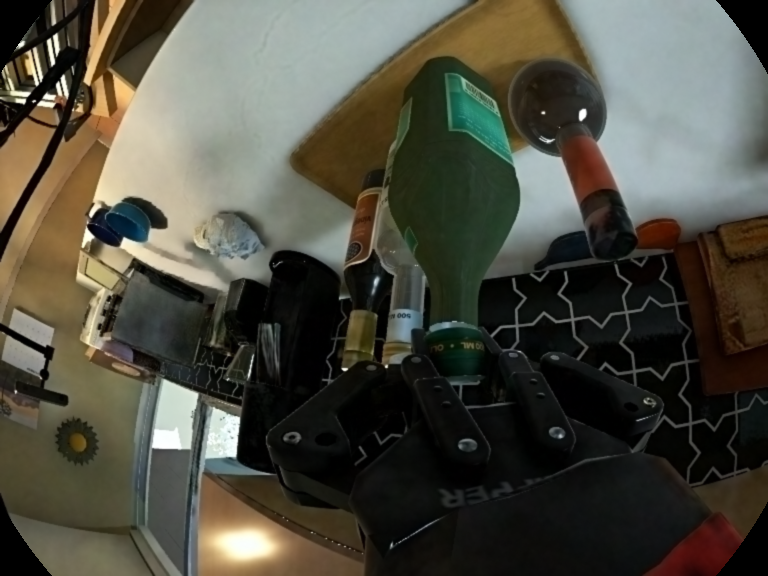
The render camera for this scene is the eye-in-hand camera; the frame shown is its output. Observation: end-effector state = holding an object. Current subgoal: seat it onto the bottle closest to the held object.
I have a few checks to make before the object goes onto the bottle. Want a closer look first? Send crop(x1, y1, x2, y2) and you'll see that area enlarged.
crop(410, 290, 520, 400)
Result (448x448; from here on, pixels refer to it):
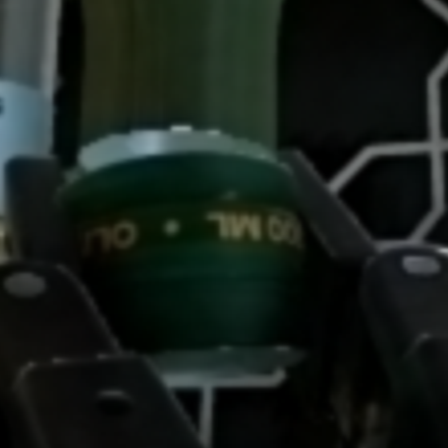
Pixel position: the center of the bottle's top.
(177, 162)
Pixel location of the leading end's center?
(174, 186)
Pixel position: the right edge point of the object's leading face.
(296, 176)
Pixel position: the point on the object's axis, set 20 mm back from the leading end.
(185, 343)
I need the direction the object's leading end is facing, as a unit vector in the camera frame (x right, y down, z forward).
[0.00, -0.90, 0.44]
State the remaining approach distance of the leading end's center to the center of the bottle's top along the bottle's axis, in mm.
3 mm
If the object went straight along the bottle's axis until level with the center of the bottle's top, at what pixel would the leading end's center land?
(175, 161)
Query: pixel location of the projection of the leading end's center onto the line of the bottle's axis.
(176, 187)
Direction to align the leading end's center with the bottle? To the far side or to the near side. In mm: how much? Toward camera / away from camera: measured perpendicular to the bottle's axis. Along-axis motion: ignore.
0 mm
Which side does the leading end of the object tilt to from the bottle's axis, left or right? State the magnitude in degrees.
Left, 7°
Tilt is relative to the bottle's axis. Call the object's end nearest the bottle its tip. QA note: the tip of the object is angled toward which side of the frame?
Left
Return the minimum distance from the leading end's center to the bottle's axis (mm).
0 mm
